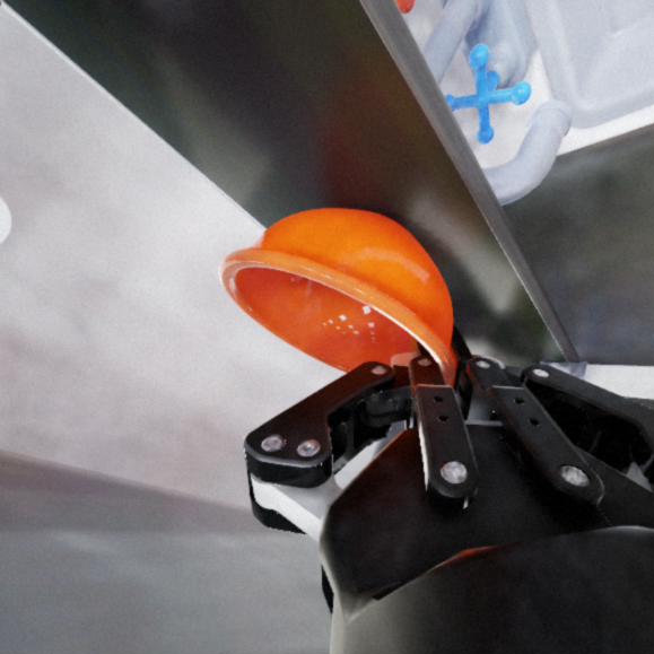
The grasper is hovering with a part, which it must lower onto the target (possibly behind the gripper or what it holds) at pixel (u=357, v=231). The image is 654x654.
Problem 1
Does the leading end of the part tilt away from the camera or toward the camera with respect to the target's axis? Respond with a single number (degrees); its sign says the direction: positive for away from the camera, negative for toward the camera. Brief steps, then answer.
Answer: Leading end at [378, 247]
50 mm back along its center line: [335, 335]
If it were straight, that would be at [336, 336]
The difference has a component of 0.1 px toward the camera
At about 0.65 px/mm, that's 0.1 / 0.65 = 0.2 mm
Its back end leans asin(0.2 / 50) = 0° that way
=> 0

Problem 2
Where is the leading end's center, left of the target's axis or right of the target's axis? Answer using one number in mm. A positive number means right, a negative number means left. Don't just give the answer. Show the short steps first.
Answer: Leading end at [378, 247], target at [357, 231]
Gap along the axis ≈ 2.9 mm
Pushed straight on, it lands at [380, 243]
Its miss has a component of 26.0 px right
Scale that way ≈ 2.07 px/mm
Offset = 26.0 / 2.07 = 12.6 mm
=> +12.6

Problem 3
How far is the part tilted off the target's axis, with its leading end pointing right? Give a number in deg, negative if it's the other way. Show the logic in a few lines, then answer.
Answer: Leading end at [378, 247]
50 mm back along its center line: [335, 335]
If it were straight, that would be at [336, 336]
The difference has a component of 1.3 px left
At about 2.23 px/mm, that's 1.3 / 2.23 = 0.6 mm
Its back end leans asin(0.6 / 50) = 1° that way, so its leading end points right
=> +1
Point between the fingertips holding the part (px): [430, 343]
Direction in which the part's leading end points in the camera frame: [0.40, -0.88, 0.26]
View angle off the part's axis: 57 degrees
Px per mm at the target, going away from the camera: 1.2
